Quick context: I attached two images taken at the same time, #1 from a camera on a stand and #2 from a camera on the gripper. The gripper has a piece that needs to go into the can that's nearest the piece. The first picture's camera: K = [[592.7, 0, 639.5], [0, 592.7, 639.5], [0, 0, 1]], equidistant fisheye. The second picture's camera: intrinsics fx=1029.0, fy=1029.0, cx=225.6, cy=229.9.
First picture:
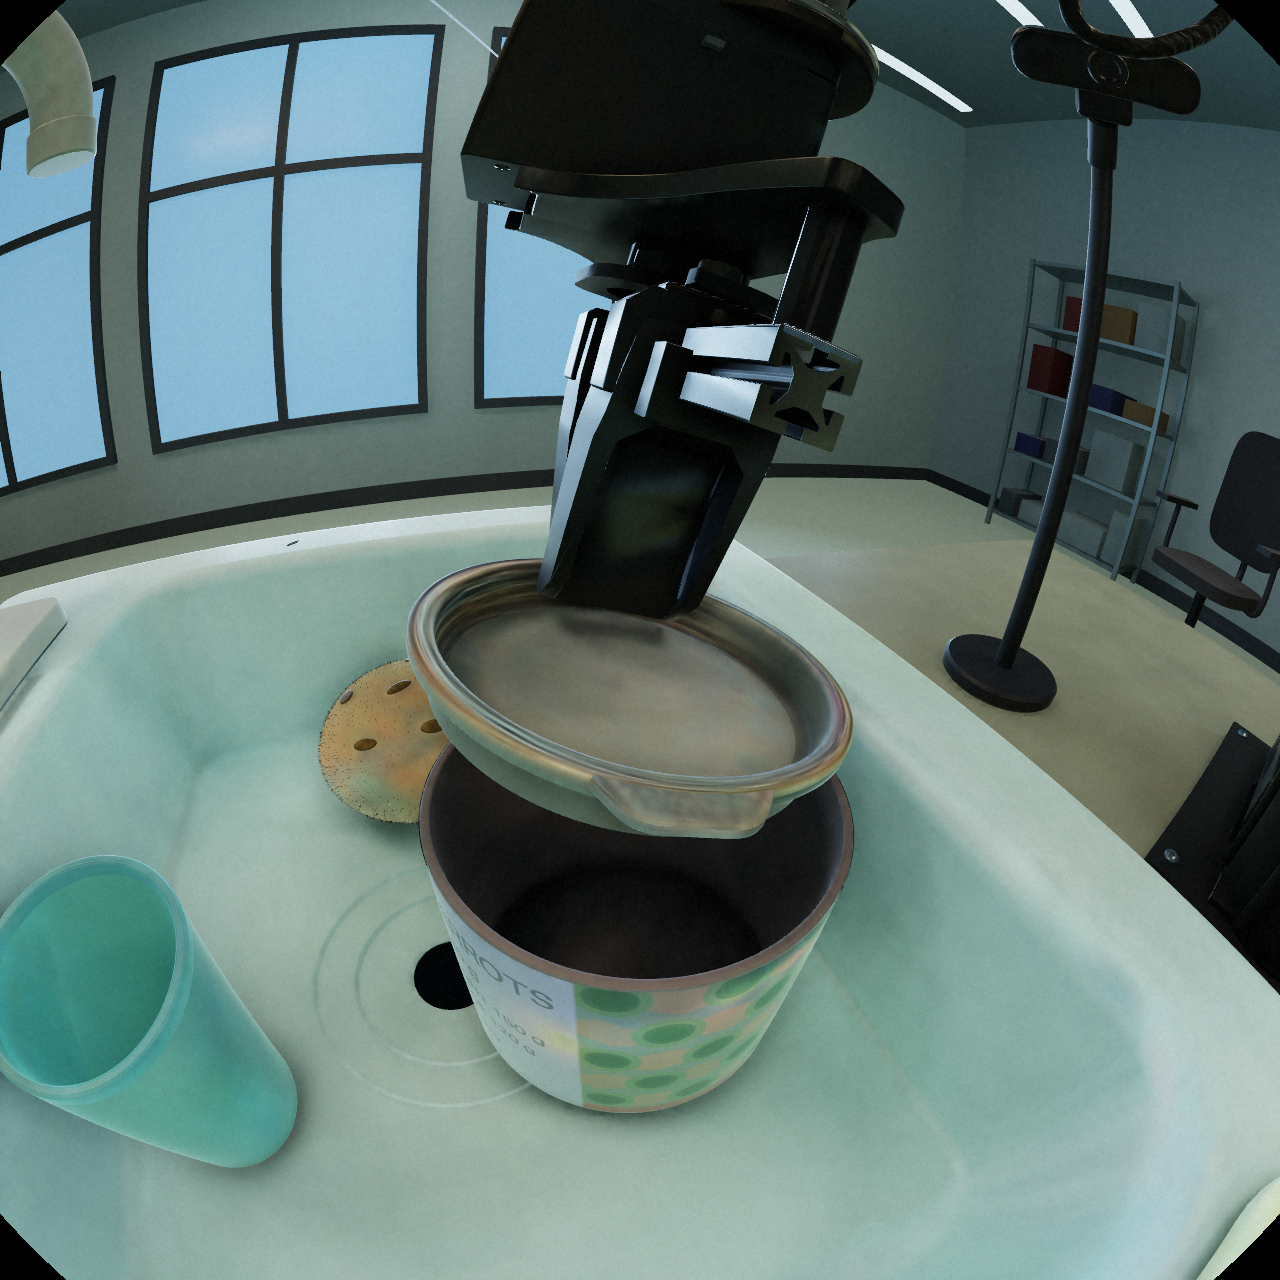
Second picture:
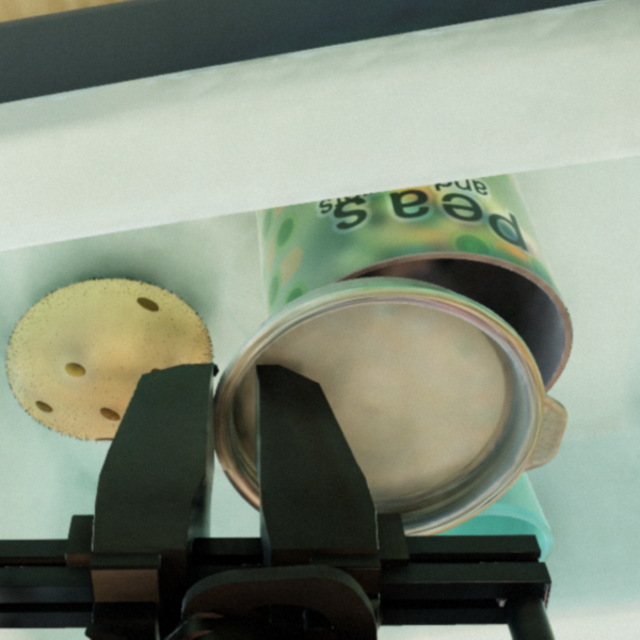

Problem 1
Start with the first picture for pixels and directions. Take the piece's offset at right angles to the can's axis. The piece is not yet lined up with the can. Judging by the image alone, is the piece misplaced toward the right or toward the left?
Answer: Toward the left
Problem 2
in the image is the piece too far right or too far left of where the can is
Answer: too far left
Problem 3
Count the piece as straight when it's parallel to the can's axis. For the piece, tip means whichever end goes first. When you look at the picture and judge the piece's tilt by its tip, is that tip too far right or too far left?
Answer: The tip is too far left.
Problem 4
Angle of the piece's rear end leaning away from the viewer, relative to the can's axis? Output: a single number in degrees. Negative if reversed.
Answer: 5
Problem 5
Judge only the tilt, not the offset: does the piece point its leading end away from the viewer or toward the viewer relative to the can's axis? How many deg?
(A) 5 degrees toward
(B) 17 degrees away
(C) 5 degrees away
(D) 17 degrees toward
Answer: A
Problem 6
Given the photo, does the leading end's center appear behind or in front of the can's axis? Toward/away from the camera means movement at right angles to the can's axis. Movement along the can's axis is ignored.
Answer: Behind
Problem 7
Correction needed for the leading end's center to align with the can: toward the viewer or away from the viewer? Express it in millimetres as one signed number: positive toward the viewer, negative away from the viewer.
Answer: 11.1
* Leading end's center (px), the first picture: [625, 696]
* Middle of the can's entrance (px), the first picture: [639, 792]
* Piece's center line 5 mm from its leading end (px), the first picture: [633, 668]
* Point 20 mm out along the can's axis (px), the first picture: [648, 675]
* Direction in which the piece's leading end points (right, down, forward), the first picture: [-0.25, 0.88, 0.41]
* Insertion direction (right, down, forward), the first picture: [-0.06, 0.87, 0.50]
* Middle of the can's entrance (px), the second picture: [420, 362]
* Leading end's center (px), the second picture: [372, 397]
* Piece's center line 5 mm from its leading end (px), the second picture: [375, 413]
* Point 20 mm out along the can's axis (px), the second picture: [439, 441]
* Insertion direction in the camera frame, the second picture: [-0.04, -0.67, 0.74]
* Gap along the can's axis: 8.7 mm
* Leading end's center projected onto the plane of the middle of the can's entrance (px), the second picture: [366, 364]
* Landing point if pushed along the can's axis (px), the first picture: [622, 741]
